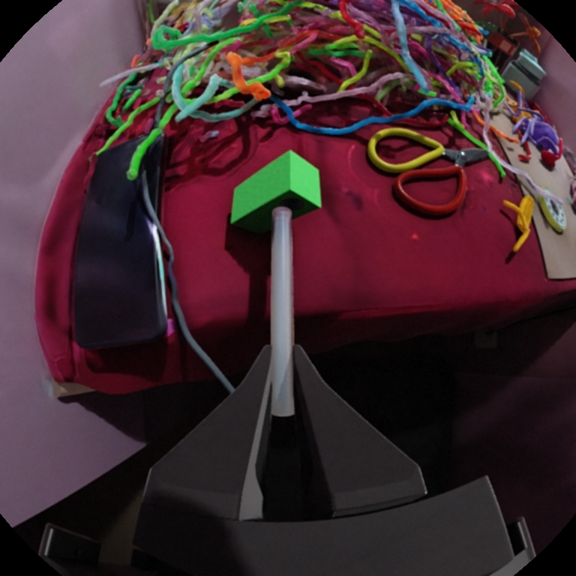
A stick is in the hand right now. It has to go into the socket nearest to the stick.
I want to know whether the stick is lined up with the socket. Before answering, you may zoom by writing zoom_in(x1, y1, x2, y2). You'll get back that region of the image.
zoom_in(220, 170, 340, 290)
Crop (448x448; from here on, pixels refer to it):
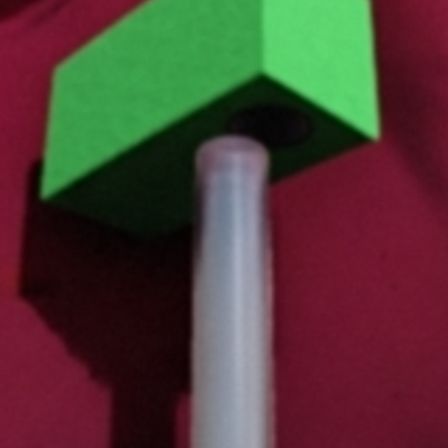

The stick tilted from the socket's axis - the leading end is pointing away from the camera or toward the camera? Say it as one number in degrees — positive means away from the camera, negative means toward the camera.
4.7

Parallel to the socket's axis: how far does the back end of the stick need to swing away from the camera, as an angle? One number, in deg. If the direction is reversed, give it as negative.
4.7

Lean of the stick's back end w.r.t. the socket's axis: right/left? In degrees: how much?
right, 0.7 deg

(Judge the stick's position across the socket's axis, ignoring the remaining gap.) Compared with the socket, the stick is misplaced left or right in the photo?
Left

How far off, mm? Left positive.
5 mm

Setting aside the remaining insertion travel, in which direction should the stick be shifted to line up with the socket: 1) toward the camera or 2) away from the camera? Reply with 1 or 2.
1
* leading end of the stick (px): [231, 156]
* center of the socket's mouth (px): [269, 127]
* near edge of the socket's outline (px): [270, 107]
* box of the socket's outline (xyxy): [231, 107, 307, 146]
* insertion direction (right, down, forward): [0.00, -0.98, 0.22]
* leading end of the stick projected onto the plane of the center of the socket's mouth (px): [232, 133]
